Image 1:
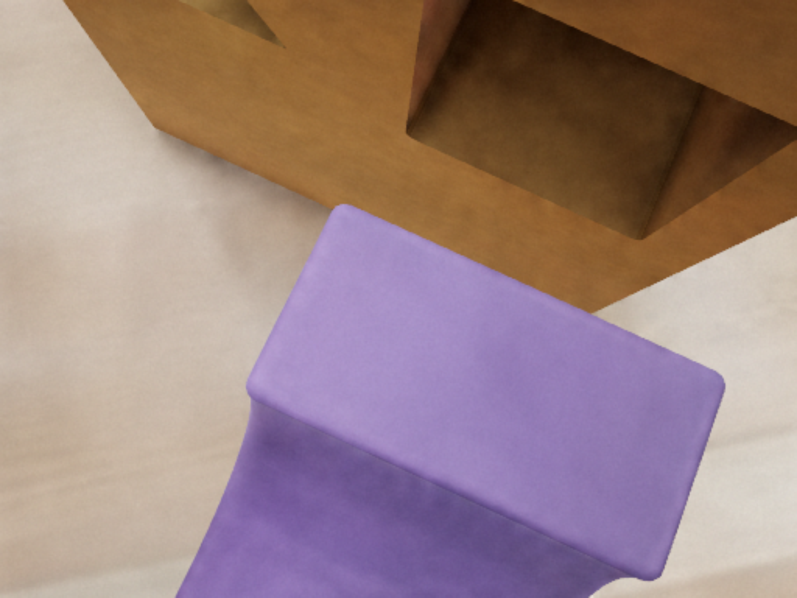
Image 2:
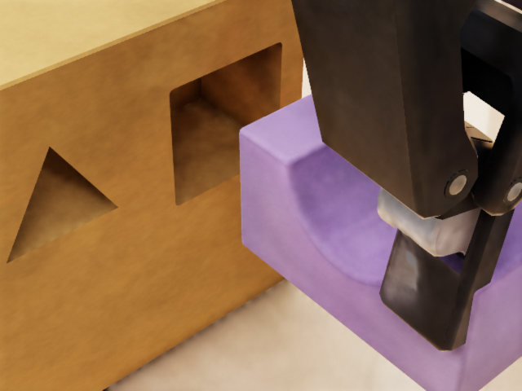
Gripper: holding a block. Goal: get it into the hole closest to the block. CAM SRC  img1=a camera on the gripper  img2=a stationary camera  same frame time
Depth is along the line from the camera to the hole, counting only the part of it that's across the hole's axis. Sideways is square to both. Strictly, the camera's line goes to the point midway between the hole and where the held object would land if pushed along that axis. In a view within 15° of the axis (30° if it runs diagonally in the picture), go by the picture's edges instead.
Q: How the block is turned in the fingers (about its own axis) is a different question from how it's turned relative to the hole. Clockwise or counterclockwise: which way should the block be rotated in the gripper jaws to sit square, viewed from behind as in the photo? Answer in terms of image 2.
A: Clockwise
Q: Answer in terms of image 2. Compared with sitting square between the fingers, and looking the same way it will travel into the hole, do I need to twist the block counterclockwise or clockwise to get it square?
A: clockwise
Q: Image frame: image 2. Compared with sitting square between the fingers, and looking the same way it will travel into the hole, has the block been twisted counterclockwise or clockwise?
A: counterclockwise
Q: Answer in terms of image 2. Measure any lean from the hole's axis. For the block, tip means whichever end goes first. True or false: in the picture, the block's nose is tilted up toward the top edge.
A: False
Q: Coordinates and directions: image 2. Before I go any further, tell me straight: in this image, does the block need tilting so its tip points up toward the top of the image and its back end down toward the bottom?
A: Yes
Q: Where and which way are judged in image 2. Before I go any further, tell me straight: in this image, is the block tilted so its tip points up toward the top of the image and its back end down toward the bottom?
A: No
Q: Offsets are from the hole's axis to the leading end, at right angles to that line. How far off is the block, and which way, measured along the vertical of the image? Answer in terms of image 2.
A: 2.7 mm toward the top
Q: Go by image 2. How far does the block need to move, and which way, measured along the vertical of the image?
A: 2.7 mm toward the bottom
